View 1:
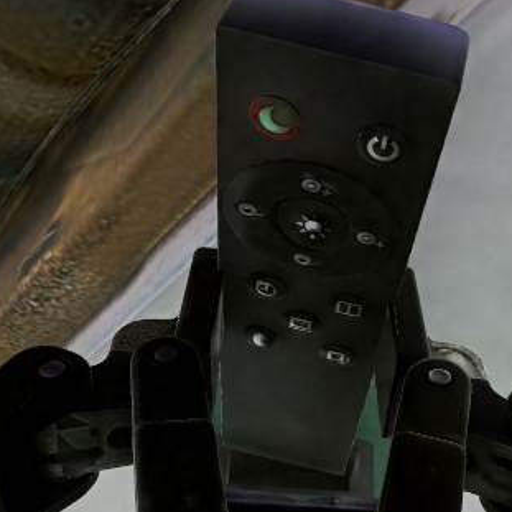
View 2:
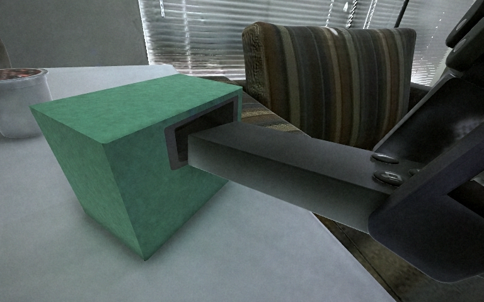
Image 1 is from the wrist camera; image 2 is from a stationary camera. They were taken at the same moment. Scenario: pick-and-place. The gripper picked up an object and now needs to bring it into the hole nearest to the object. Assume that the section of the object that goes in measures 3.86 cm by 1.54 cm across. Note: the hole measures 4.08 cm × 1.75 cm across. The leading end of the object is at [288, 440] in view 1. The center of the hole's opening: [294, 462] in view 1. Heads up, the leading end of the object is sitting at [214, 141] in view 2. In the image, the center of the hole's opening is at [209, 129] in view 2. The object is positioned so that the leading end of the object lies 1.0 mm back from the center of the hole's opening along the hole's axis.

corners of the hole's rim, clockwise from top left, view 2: [174, 128], [233, 100], [232, 130], [179, 166]
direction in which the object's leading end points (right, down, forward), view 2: [-0.86, -0.26, 0.43]
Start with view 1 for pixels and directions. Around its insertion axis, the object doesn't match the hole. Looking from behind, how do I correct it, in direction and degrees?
Counter-clockwise by 11°
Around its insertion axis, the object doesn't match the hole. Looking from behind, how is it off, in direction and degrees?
Clockwise by 11°
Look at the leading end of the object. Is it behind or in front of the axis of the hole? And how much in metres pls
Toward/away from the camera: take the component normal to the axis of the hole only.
behind, 0.007 m
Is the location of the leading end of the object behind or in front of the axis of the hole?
behind
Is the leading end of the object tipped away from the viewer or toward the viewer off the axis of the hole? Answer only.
away
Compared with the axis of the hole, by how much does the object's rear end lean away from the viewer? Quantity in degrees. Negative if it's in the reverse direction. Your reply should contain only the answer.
-3
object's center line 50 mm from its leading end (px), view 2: [318, 172]
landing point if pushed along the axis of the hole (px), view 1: [288, 442]
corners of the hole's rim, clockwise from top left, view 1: [230, 432], [359, 441], [359, 492], [225, 484]
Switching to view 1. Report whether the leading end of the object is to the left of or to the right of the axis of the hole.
left
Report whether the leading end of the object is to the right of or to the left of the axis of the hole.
left
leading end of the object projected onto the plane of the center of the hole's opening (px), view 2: [212, 140]
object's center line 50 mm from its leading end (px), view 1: [300, 358]
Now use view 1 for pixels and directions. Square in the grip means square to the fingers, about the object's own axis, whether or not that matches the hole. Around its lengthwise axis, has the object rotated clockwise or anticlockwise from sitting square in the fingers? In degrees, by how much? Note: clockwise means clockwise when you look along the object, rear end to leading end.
clockwise, 11°
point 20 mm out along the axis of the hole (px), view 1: [299, 430]
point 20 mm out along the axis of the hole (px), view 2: [246, 142]
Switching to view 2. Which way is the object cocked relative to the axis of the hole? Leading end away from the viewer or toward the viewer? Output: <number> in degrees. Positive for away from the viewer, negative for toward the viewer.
1
